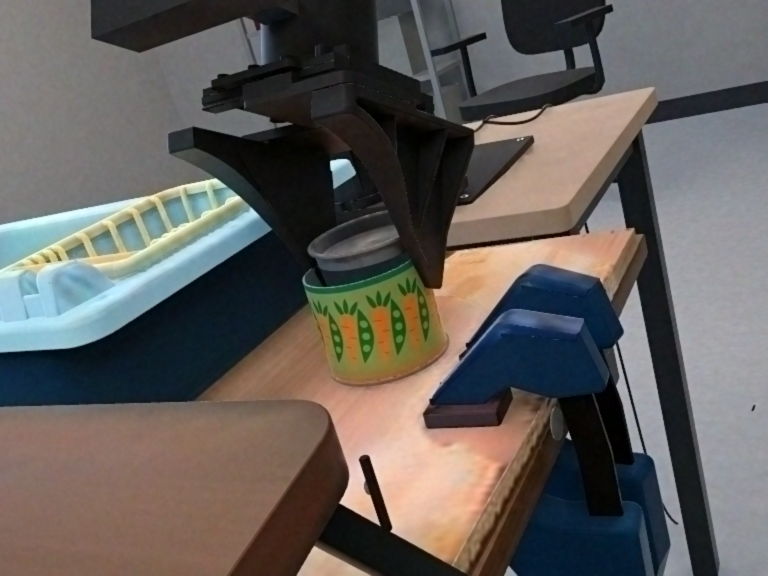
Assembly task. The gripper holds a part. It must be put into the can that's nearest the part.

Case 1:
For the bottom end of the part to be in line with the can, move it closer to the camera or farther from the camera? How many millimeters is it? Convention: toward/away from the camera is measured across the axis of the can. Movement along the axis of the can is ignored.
9.0 mm closer
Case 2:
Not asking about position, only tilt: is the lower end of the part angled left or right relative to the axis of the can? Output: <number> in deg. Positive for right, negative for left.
1
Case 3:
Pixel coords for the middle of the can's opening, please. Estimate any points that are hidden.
[361, 262]
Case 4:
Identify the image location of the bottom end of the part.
[372, 247]
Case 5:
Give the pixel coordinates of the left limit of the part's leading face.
[318, 265]
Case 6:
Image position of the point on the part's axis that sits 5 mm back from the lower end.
[370, 239]
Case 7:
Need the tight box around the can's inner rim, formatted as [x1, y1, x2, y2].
[304, 240, 419, 286]
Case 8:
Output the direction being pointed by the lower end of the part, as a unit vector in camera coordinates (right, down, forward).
[0.29, 0.90, 0.32]
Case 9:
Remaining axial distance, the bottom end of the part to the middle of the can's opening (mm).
3.2 mm
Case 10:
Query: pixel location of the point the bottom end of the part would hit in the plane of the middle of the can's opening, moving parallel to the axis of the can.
[374, 253]
